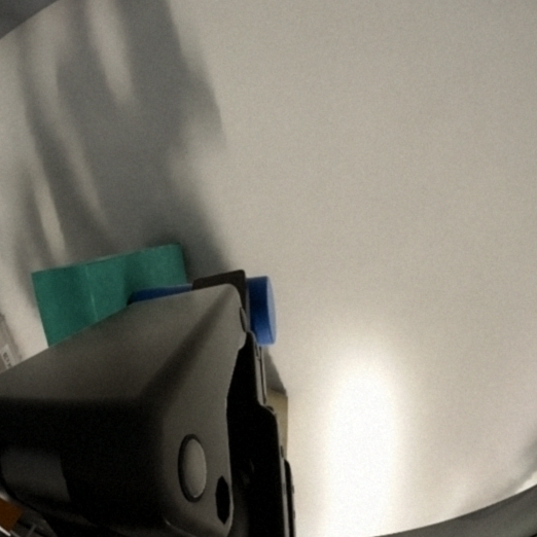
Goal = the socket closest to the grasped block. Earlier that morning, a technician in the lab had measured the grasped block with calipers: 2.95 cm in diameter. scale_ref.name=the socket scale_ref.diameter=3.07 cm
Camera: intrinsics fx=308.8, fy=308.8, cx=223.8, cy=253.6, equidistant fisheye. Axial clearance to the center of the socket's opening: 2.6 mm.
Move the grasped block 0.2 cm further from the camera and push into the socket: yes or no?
Yes. It's already straight, so go ahead.
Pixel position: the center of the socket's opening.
(142, 320)
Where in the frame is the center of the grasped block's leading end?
(144, 319)
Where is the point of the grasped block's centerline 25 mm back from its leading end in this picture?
(193, 316)
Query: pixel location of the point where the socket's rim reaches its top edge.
(140, 288)
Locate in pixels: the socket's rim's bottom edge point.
(144, 351)
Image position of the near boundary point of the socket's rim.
(125, 320)
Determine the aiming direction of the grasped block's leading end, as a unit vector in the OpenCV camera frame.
[-0.96, 0.13, 0.24]
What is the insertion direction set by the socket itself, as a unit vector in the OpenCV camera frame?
[-0.96, 0.13, 0.24]
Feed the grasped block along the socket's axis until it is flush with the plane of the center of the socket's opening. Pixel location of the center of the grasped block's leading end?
(140, 319)
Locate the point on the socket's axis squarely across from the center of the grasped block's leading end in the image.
(147, 319)
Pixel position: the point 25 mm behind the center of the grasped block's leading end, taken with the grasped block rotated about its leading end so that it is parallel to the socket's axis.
(193, 316)
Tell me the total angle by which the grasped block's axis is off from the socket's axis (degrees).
0.1
